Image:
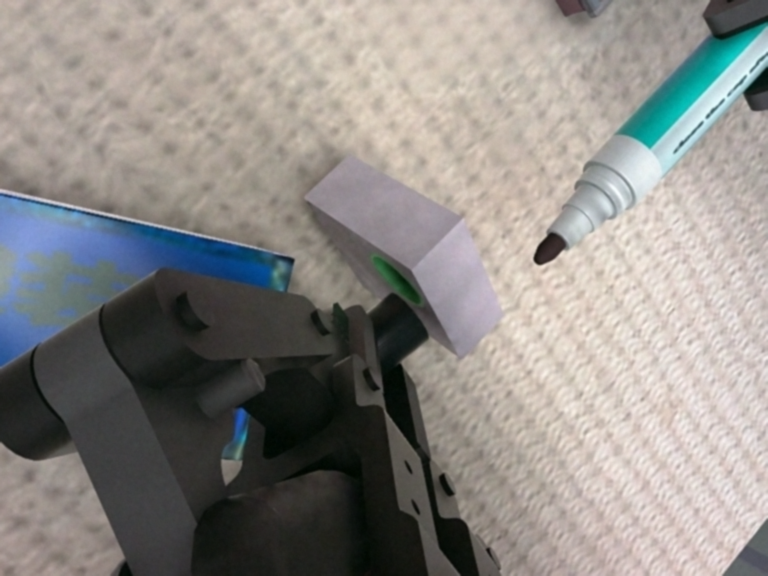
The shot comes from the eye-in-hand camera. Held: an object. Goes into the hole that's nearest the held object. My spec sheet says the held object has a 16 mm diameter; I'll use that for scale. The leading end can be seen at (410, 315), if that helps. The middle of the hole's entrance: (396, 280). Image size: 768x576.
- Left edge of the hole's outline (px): (373, 257)
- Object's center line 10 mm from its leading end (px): (381, 339)
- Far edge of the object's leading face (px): (406, 318)
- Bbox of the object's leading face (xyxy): [391, 291, 430, 339]
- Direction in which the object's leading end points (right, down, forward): [0.77, -0.61, 0.18]
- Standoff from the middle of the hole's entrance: 3.7 mm
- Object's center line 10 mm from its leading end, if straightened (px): (384, 342)
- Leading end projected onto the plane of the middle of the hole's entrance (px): (420, 305)
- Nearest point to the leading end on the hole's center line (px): (386, 290)
